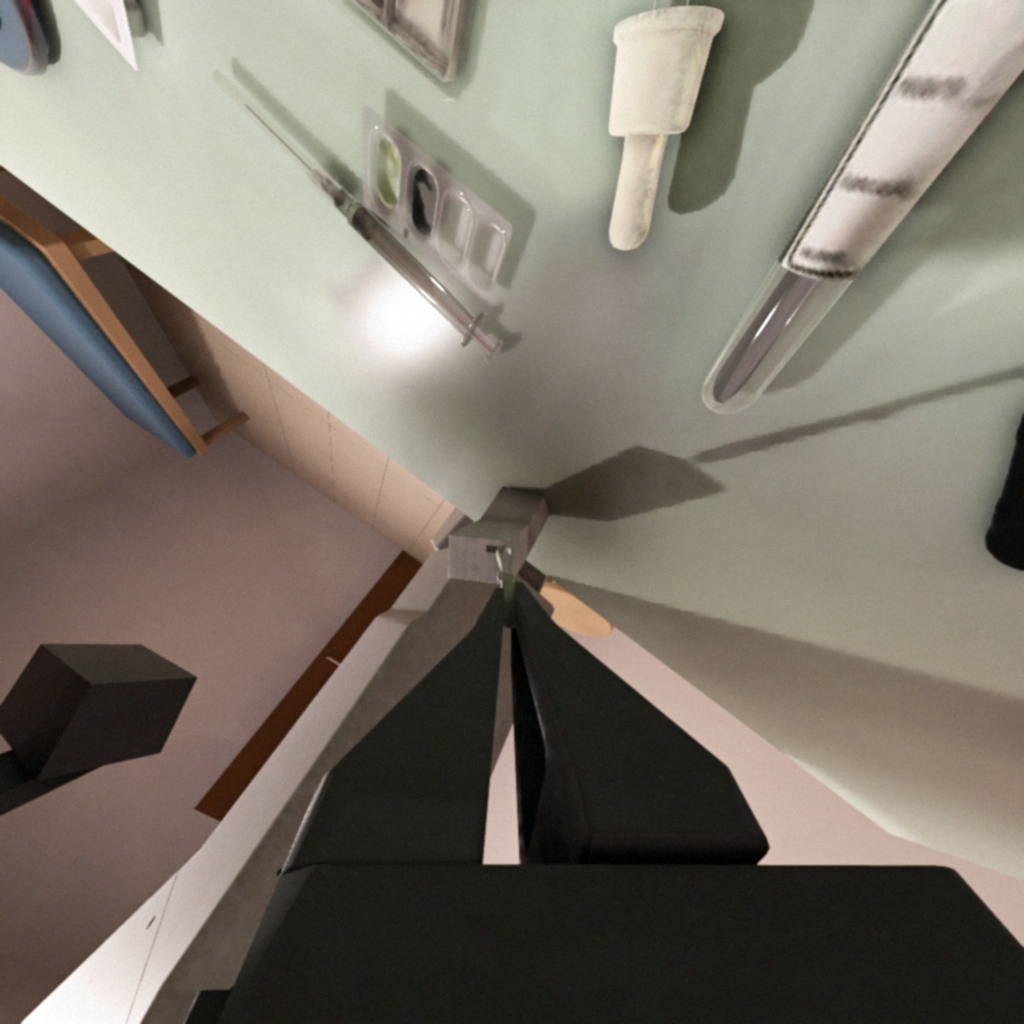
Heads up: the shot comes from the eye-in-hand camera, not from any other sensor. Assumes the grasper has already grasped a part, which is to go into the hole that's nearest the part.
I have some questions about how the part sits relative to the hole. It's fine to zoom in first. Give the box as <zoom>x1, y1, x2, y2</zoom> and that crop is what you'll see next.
<zoom>440, 510, 540, 610</zoom>
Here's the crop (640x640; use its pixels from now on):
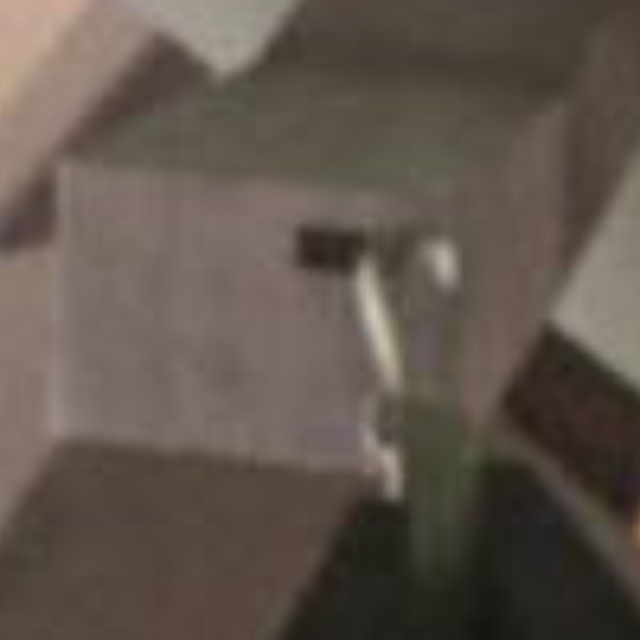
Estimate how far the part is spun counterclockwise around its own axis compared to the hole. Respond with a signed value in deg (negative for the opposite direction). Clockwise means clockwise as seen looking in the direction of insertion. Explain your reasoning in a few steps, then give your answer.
Across its leading end, its midline runs from (383, 232) to (444, 241)
Matched to the hole, that would run from (383, 236) to (445, 237)
So it's rolled about 7° clockwise
Final answer: -7
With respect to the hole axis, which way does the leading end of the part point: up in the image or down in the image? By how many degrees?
2° up
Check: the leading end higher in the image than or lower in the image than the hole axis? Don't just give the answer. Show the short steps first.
Leading end at (414, 236), hole at (349, 252)
Gap along the axis ≈ 1.9 mm
Pushed straight in, it lands at (419, 231)
Its miss has a component of 24.8 px up in the image
Scale that way ≈ 11.3 px/mm
Offset = 24.8 / 11.3 = 2.2 mm
Final answer: Higher
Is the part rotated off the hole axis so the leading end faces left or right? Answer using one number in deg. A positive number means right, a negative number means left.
-15
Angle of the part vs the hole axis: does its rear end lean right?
Yes
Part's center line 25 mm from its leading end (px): (419, 334)
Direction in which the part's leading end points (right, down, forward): [-0.04, -0.18, 0.98]
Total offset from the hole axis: 6.7 mm
